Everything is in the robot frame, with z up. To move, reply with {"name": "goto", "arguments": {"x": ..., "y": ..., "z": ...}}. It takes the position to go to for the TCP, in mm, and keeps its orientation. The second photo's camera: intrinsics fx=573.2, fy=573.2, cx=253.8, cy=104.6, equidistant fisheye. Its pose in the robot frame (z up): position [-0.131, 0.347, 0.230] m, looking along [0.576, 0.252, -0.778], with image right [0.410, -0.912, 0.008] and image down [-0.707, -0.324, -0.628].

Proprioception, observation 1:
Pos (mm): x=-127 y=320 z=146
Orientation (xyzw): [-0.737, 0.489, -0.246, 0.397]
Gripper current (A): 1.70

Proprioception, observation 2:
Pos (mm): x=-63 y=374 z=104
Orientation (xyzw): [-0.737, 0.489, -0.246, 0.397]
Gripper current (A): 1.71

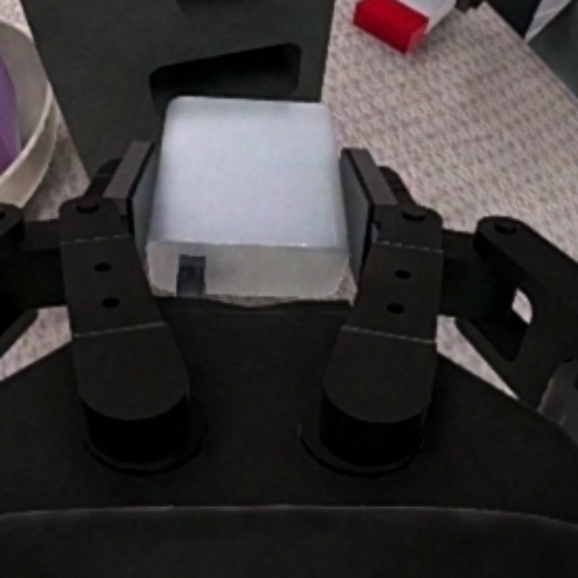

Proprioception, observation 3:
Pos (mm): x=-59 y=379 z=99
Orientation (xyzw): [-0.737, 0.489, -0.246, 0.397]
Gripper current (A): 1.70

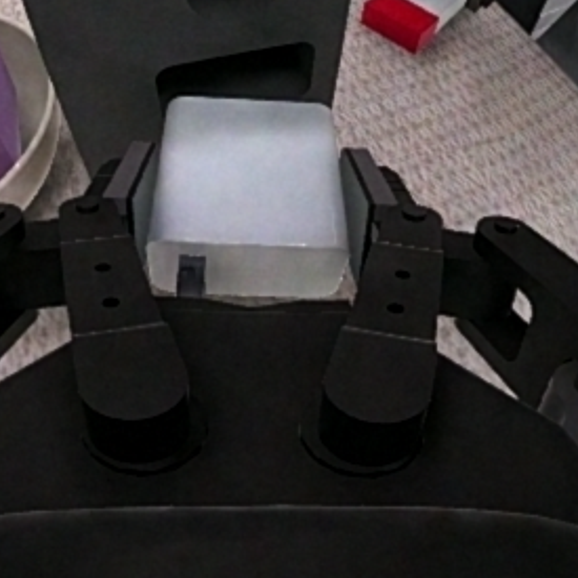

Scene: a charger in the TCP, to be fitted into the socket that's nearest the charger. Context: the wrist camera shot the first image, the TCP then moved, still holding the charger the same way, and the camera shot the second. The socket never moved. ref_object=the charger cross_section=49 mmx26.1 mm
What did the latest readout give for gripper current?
1.70 A
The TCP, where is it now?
x=-59 y=379 z=99
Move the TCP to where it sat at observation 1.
{"name": "goto", "arguments": {"x": -127, "y": 320, "z": 146}}
